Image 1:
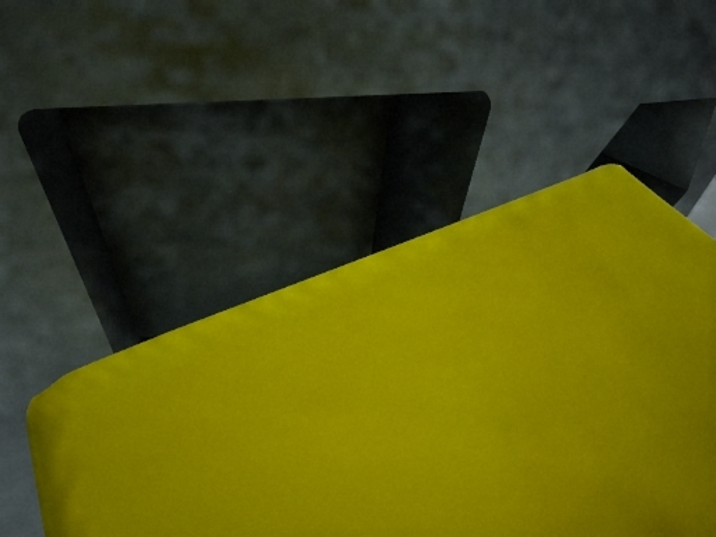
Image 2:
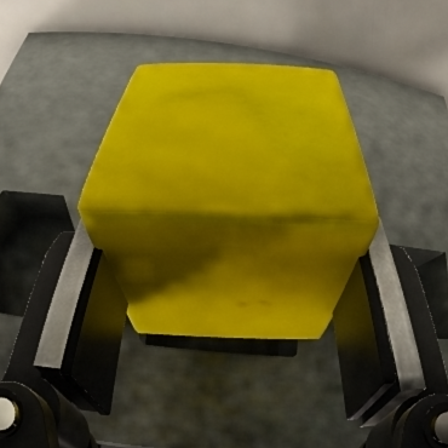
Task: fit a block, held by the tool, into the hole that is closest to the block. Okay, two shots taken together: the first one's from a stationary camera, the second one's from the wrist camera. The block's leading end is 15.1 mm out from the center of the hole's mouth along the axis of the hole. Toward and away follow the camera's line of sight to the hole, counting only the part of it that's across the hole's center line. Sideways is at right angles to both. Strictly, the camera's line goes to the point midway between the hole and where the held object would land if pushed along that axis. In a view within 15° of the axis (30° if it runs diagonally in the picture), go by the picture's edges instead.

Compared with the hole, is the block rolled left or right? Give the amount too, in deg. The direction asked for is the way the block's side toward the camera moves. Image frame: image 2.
1° right

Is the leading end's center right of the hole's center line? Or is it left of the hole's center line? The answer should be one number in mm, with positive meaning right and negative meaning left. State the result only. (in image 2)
-0.3

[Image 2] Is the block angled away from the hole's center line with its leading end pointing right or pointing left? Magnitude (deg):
13° right

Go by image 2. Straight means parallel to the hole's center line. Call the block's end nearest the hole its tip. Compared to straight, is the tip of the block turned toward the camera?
Yes

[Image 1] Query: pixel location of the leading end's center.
(360, 363)

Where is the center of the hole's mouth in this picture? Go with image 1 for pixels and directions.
(310, 285)

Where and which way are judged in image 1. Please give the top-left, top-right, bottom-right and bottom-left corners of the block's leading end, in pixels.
(5, 372), (615, 151), (434, 361), (171, 520)

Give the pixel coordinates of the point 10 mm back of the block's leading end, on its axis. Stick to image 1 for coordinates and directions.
(410, 440)

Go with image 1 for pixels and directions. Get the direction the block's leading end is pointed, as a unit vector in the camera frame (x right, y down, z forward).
[-0.54, -0.73, 0.42]

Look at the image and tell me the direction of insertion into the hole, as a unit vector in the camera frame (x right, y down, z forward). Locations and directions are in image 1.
[-0.46, -0.57, 0.68]

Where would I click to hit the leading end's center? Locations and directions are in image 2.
(229, 260)

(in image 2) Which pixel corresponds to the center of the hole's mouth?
(224, 274)

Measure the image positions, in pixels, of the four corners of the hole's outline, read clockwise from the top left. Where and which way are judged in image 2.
(157, 195), (299, 213), (296, 357), (138, 344)

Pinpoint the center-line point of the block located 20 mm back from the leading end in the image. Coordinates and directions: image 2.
(229, 215)

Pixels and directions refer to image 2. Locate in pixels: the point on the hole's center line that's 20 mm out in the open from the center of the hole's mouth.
(233, 256)

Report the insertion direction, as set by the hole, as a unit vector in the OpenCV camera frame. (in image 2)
[-0.17, 0.31, 0.93]

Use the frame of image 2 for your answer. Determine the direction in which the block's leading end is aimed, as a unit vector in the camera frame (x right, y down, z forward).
[-0.04, 0.57, 0.82]

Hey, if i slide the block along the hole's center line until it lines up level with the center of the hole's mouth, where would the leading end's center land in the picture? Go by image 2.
(223, 273)

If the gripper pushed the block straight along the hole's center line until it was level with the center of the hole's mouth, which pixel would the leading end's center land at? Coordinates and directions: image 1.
(311, 286)
